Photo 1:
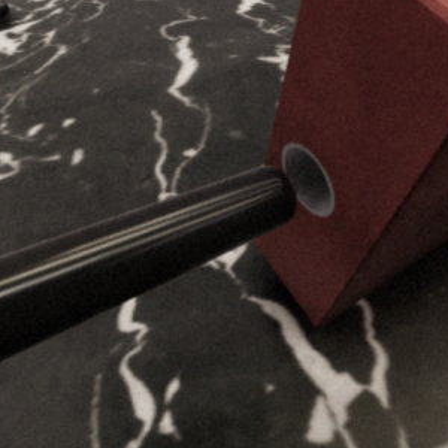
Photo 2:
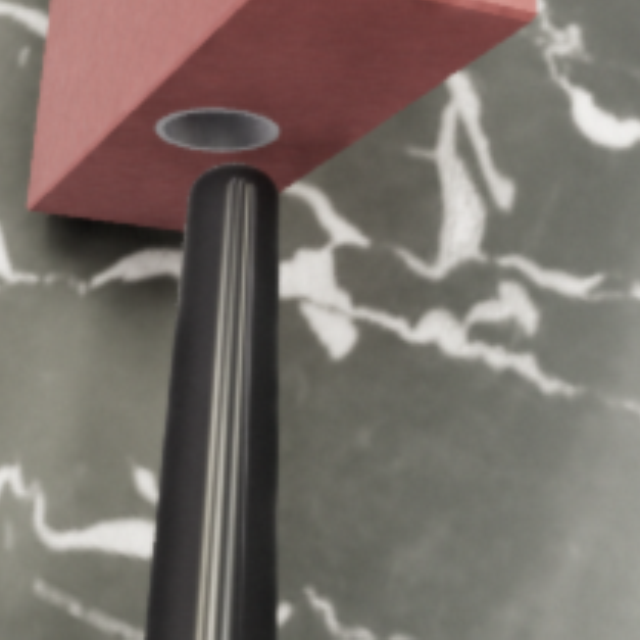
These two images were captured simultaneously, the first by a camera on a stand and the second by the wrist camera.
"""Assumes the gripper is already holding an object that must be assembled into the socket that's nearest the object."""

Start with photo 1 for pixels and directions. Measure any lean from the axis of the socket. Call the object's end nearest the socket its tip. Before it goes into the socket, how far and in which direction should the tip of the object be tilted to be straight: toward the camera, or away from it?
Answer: 5.1° toward the camera

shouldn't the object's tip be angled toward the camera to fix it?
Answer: yes

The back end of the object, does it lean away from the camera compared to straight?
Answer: No

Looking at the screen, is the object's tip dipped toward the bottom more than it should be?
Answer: Yes

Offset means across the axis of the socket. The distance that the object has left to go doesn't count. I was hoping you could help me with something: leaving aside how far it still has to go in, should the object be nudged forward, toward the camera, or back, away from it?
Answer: back

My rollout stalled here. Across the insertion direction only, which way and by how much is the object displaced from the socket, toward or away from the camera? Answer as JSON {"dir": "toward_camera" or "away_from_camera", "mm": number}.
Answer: {"dir": "toward_camera", "mm": 3.0}

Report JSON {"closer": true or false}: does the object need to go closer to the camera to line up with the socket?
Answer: {"closer": false}
